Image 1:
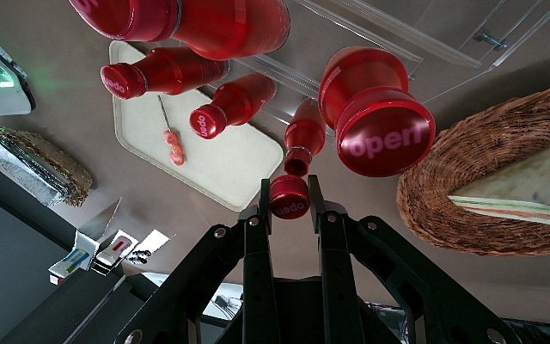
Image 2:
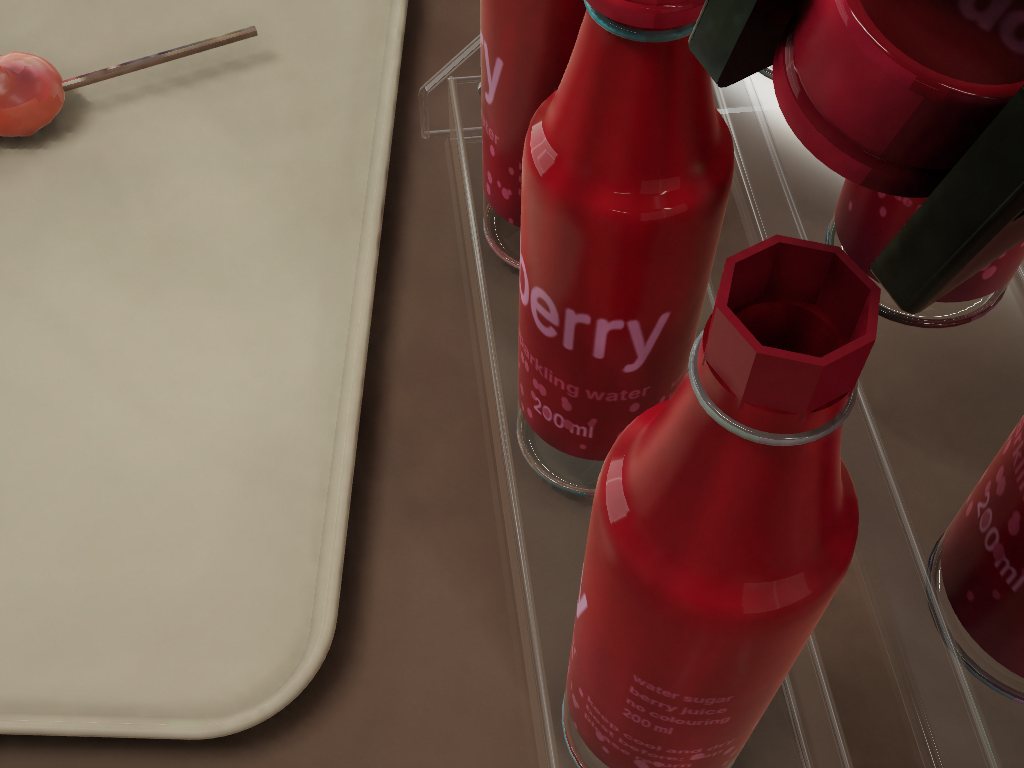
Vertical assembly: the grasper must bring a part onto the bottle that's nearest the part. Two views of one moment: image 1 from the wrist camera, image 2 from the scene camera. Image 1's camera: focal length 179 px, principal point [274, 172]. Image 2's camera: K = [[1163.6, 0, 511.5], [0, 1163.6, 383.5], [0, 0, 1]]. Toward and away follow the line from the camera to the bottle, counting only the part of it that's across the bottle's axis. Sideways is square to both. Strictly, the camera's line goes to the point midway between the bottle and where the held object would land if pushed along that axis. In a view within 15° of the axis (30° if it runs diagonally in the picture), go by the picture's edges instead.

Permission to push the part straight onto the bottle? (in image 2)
No. Tilt the part's tail end 11° left and 7° farther from the camera, pivoting on its leading end. Move the part 2.3 mm left and 3.4 mm closer to the camera. Then guide it straight on.
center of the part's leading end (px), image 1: [288, 190]
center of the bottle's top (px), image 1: [295, 168]
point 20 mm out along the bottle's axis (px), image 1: [292, 181]
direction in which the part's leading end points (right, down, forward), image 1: [0.02, -0.58, 0.82]
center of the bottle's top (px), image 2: [799, 298]
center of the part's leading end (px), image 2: [891, 92]
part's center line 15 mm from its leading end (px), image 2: [952, 5]
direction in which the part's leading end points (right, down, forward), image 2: [-0.14, 0.39, 0.91]
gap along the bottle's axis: 36.1 mm
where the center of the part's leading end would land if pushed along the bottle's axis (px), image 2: [821, 285]
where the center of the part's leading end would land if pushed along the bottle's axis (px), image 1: [295, 164]
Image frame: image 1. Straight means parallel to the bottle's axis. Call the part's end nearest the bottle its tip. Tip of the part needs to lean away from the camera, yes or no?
No
